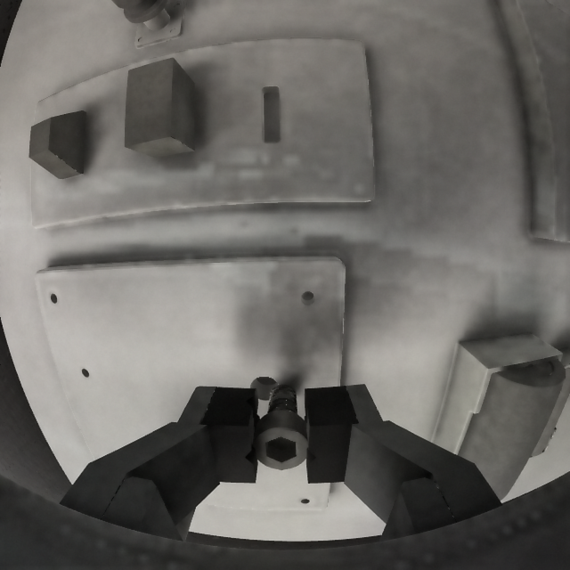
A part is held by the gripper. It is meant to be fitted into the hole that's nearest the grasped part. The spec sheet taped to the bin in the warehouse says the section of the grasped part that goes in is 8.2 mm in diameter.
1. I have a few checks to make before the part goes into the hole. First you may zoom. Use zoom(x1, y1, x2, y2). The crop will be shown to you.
zoom(230, 340, 350, 460)
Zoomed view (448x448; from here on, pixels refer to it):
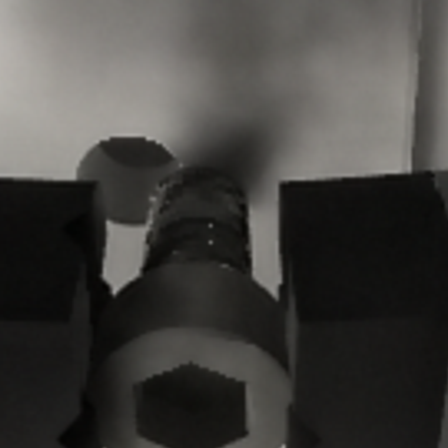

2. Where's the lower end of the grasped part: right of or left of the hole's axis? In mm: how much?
5.8 mm right

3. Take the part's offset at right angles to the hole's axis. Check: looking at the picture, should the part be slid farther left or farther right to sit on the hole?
Farther left

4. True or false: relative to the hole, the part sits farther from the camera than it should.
True

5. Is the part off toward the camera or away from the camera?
away from the camera

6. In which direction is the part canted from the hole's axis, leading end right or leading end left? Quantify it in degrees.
0 degrees

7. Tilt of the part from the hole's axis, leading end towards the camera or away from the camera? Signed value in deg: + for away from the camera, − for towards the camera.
+8

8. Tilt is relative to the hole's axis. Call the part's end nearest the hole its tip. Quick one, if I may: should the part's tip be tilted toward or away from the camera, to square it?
Toward

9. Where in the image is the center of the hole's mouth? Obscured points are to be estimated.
(131, 182)

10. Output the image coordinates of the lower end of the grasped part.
(198, 207)

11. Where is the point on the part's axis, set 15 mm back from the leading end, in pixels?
(195, 300)

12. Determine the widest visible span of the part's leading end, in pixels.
100

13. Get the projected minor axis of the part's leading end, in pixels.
87

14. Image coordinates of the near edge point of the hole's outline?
(135, 137)

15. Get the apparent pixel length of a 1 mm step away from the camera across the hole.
9.8

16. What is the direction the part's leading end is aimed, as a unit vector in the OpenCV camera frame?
[0.01, -0.09, 1.00]

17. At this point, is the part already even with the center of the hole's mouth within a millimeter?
yes

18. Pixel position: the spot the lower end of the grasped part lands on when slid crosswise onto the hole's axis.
(130, 188)

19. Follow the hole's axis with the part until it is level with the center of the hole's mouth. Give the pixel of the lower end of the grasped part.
(199, 201)

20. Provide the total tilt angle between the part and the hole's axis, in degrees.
9
